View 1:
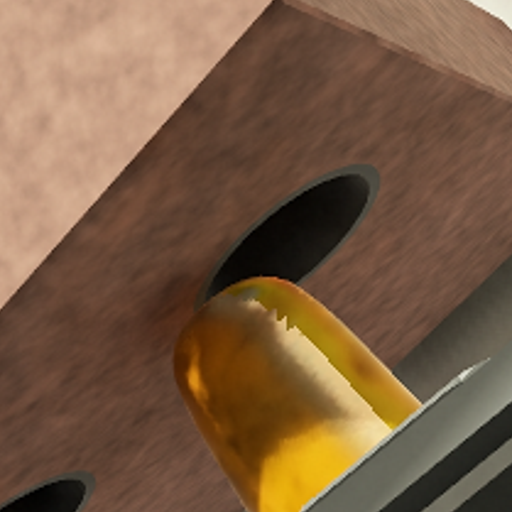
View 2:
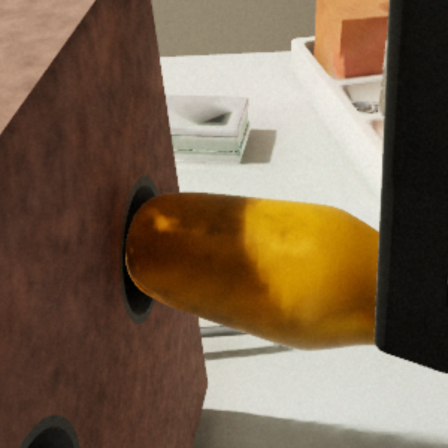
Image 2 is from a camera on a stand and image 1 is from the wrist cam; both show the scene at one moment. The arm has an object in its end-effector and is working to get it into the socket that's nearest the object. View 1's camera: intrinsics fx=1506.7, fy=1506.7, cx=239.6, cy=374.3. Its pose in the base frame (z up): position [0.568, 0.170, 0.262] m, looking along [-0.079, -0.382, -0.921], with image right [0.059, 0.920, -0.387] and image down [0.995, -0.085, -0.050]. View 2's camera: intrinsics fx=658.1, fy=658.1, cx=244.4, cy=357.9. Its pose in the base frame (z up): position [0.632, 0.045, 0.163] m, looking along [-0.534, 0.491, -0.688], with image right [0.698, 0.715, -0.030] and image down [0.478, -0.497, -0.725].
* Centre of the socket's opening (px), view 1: (287, 249)
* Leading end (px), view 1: (211, 303)
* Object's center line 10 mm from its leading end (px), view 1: (263, 369)
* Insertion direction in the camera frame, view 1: [-0.59, -0.75, 0.29]
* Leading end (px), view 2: (131, 238)
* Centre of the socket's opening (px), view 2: (143, 251)
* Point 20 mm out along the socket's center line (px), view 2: (243, 258)
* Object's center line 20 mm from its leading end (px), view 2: (241, 262)
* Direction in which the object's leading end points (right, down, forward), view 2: [-0.97, -0.22, 0.06]
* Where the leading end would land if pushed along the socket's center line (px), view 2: (122, 238)
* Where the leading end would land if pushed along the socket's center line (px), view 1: (203, 293)
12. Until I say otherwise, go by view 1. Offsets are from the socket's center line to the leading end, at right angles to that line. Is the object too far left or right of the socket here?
left
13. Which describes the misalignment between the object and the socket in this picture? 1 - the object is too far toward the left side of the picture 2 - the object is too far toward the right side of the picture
1
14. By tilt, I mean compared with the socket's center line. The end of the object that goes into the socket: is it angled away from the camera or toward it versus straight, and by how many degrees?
Toward the camera, 9°
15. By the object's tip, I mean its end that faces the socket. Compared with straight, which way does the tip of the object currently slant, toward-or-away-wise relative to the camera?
Toward the camera
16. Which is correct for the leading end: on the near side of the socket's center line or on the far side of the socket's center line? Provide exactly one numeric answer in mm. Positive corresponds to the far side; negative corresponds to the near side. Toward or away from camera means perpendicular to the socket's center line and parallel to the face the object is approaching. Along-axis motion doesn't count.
-6.9
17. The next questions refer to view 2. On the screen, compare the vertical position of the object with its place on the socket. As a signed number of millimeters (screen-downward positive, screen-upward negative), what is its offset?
-2.2 mm
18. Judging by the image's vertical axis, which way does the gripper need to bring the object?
Down
